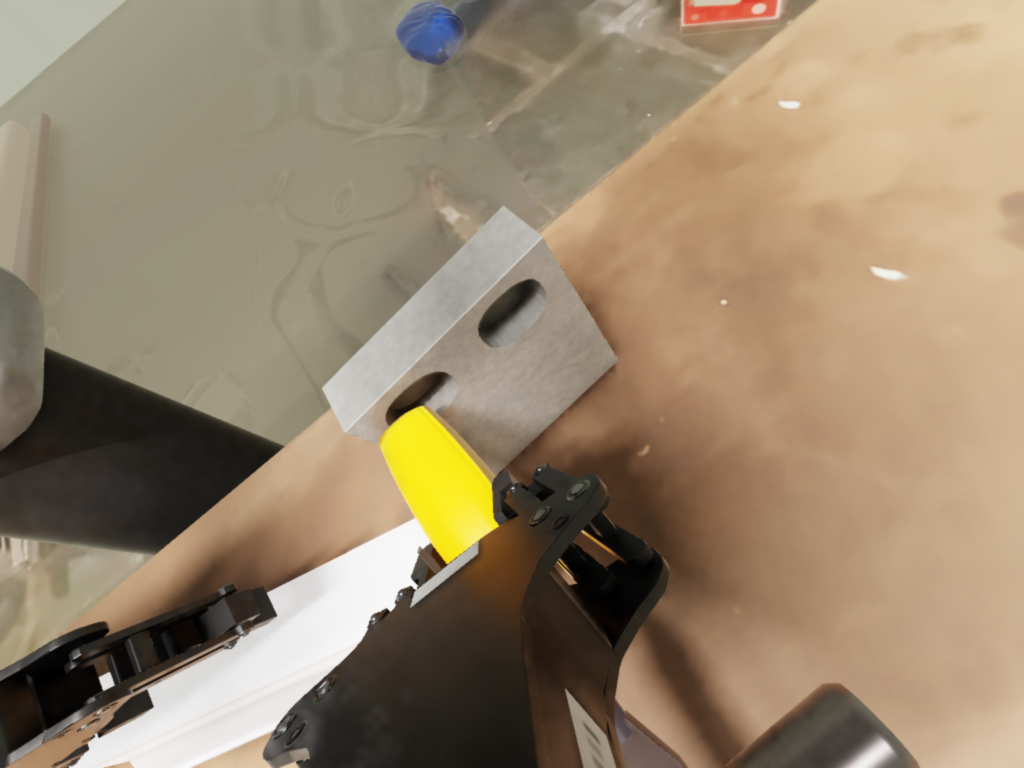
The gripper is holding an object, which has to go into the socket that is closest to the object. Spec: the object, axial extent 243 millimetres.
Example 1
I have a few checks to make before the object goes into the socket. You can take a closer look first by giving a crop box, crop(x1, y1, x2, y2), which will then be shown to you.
crop(320, 350, 540, 570)
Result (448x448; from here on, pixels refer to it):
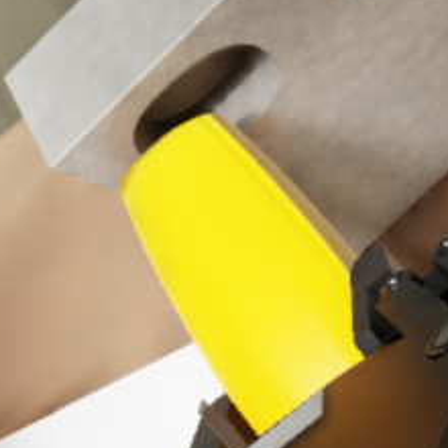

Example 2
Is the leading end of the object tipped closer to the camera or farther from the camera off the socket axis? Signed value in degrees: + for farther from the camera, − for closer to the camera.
-13

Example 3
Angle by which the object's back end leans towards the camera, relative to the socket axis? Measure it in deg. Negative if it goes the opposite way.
-13

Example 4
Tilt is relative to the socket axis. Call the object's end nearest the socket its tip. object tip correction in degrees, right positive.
3
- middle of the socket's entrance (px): (209,107)
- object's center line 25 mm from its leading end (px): (237,244)
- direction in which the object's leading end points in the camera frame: [-0.61, -0.71, 0.35]
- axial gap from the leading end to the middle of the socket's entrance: 0.26 cm
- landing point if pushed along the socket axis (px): (162,137)
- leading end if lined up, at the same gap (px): (215,116)
